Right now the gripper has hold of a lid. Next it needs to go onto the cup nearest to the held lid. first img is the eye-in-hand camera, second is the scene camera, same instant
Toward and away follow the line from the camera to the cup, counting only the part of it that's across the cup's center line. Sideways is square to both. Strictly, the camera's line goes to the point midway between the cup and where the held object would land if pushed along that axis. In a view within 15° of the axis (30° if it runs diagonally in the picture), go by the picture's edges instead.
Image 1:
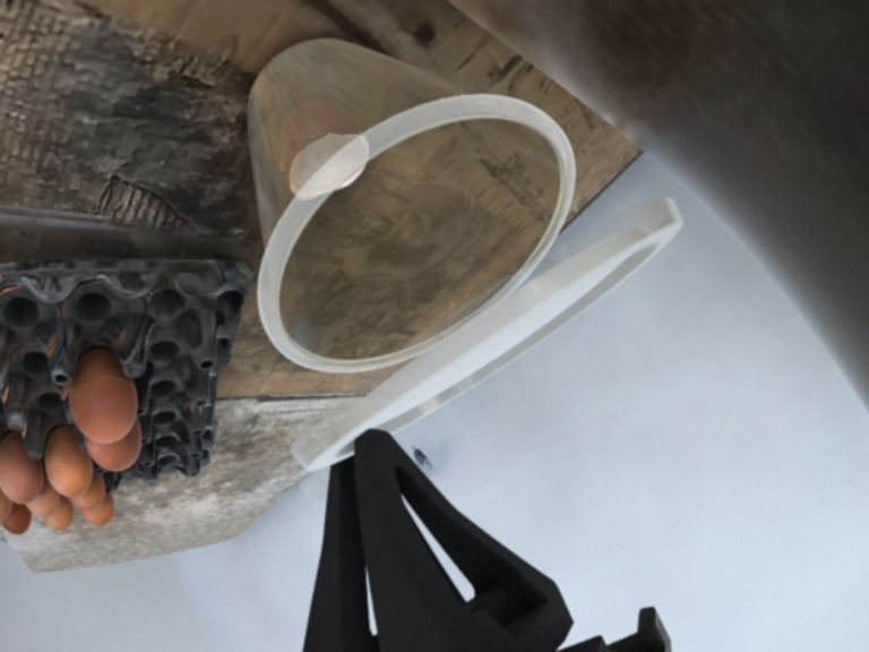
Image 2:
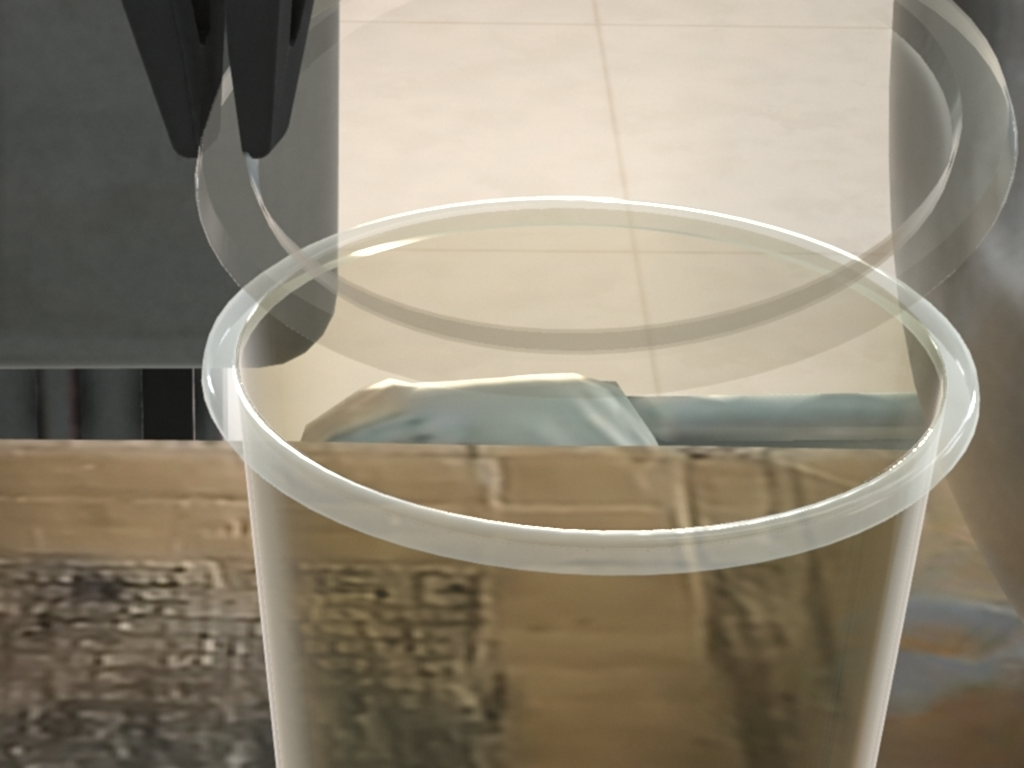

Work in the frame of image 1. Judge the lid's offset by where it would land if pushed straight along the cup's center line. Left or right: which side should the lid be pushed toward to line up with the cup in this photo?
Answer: right

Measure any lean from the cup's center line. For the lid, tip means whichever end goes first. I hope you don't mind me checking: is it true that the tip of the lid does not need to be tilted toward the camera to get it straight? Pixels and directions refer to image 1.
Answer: Yes

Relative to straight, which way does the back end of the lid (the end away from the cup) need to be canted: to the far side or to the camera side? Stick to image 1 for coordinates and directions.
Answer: Camera side

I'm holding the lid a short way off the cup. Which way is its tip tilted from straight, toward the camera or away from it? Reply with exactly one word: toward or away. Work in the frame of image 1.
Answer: toward

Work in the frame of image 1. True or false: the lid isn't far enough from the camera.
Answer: True

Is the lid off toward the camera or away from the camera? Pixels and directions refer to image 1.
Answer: toward the camera

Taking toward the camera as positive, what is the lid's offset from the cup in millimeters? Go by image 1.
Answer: 4.5 mm
